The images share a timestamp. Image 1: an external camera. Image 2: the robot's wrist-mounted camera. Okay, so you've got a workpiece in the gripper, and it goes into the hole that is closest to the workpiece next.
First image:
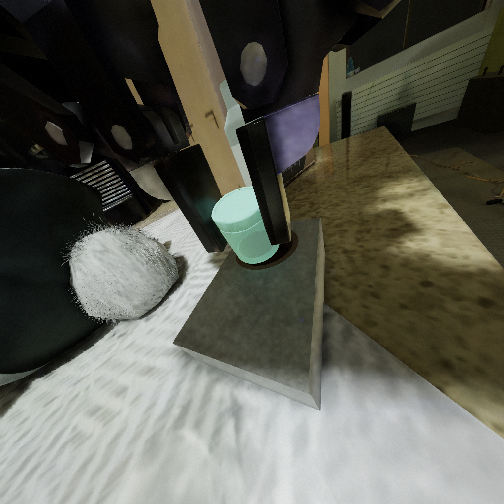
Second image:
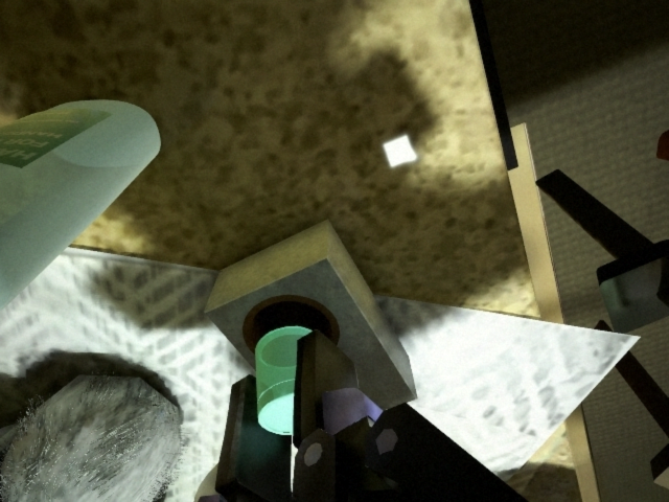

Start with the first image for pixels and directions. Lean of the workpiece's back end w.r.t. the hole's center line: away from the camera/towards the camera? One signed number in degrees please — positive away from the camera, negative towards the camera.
-12
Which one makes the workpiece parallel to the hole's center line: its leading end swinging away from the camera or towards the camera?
towards
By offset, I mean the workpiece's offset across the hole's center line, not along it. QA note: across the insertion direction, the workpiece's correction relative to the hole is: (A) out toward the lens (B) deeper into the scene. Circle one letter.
B
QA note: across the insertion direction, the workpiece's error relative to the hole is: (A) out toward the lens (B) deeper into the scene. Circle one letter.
A
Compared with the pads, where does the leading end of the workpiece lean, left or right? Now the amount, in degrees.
0°
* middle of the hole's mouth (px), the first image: [265, 245]
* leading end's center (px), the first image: [257, 245]
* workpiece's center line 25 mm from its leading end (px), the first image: [237, 204]
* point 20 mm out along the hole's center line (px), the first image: [251, 211]
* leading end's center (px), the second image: [288, 347]
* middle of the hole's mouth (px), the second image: [291, 333]
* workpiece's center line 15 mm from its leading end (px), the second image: [292, 385]
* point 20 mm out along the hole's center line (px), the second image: [286, 378]
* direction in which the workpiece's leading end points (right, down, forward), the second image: [-0.17, -0.62, 0.77]
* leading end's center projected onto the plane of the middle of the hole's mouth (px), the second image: [289, 341]
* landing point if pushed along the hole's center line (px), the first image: [259, 249]
